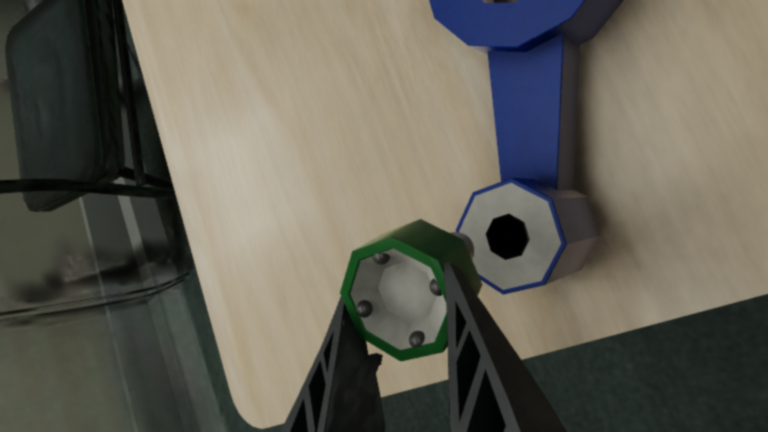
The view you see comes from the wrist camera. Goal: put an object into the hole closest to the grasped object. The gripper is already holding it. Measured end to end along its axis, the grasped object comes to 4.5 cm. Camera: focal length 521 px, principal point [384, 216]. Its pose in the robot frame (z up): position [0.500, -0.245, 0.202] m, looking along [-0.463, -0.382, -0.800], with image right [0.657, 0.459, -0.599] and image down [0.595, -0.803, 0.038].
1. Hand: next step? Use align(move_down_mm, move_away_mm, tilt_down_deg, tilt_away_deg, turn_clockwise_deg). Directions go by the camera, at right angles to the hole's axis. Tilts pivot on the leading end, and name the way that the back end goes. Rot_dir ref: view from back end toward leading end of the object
align(-0.6, -8.9, -13, 6, 0)

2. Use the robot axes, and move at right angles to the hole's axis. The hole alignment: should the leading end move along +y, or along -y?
+y

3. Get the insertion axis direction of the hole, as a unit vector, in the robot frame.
[0.00, 0.00, -1.00]

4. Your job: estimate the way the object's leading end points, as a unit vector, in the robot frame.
[-0.23, 0.08, -0.97]

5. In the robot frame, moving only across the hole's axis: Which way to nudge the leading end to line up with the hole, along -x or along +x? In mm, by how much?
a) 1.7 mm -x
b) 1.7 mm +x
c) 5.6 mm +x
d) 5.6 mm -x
c

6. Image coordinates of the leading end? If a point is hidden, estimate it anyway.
[459, 247]

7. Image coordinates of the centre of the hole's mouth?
[507, 236]

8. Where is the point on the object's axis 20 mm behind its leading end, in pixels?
[435, 267]

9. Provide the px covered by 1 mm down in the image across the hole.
3.0

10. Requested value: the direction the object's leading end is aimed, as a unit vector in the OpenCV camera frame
[0.46, -0.24, 0.85]

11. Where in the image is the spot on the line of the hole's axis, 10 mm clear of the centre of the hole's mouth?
[493, 239]

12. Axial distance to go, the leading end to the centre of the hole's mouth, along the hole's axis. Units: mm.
16.8 mm

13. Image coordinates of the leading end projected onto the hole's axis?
[484, 240]
